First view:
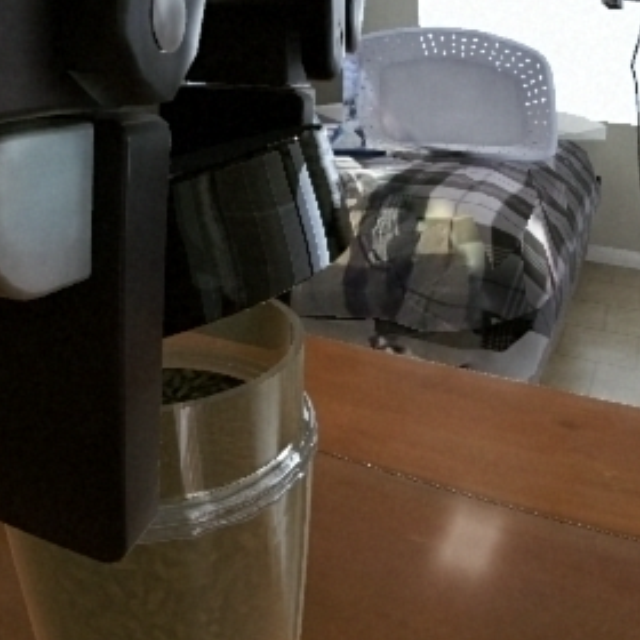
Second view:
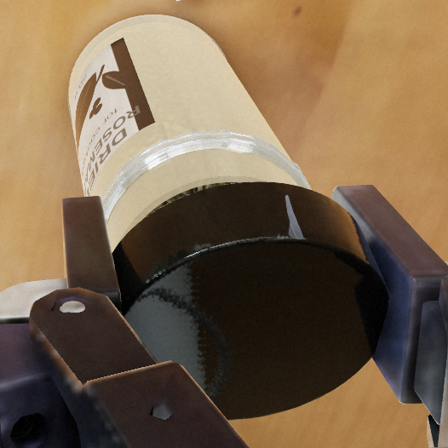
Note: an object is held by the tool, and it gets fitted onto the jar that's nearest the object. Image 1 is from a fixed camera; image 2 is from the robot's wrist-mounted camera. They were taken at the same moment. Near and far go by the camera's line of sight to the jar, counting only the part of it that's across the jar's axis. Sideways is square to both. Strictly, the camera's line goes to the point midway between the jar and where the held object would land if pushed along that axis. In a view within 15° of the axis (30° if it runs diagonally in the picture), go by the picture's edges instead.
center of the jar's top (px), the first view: (141,332)
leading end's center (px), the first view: (163,281)
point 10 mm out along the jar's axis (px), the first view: (134,254)
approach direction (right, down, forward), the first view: [0.07, 0.95, 0.31]
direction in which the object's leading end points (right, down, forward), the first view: [0.29, 0.94, 0.20]
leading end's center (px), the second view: (233,279)
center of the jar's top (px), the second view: (220,275)
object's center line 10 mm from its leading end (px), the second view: (246,326)
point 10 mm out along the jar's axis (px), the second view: (233,308)
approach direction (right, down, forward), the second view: [-0.05, -0.40, 0.91]
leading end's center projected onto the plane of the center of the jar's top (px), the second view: (223,257)
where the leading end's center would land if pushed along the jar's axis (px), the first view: (167,337)
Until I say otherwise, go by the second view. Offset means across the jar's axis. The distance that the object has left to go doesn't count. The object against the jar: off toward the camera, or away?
toward the camera
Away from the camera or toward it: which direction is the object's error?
Toward the camera.
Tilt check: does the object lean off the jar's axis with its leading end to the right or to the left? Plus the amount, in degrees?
right, 5°
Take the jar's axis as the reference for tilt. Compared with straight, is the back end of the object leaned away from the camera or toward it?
Away from the camera
